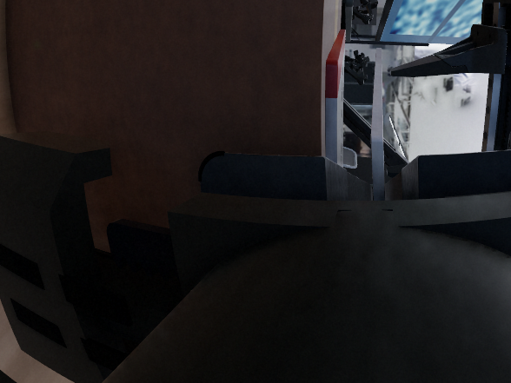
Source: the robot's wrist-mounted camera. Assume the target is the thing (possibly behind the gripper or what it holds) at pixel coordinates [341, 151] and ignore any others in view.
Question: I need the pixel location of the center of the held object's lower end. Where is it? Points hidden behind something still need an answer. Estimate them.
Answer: (377, 179)
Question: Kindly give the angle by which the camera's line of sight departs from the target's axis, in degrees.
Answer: 89 deg
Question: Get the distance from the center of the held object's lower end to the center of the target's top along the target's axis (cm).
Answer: 2.08 cm
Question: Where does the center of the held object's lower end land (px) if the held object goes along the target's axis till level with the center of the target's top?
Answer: (341, 178)
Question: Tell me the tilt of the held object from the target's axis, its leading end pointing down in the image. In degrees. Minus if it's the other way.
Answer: 1
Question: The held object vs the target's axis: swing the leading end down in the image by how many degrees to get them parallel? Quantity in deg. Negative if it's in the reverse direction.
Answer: -1
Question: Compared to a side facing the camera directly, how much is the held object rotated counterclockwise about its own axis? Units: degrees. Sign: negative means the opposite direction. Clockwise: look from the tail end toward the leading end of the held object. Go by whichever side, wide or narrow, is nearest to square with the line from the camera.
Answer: 31
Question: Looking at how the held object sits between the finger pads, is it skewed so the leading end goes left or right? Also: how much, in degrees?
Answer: Hard to tell from this view: somewhere between 112 deg left and 78 deg left. A closer look or another angle would help.
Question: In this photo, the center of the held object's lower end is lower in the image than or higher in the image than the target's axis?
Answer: lower
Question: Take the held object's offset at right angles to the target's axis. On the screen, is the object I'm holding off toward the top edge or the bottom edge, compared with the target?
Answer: bottom
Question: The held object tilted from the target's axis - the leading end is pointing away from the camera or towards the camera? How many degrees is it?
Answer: away, 6 deg
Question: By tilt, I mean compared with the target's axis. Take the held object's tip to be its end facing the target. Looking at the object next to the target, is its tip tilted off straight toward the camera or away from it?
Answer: Its tip is tilted off away from the camera.
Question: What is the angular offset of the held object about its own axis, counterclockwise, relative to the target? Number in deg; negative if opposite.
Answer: 4
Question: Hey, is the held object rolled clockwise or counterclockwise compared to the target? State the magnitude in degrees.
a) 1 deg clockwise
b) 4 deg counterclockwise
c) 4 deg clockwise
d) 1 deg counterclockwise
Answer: b
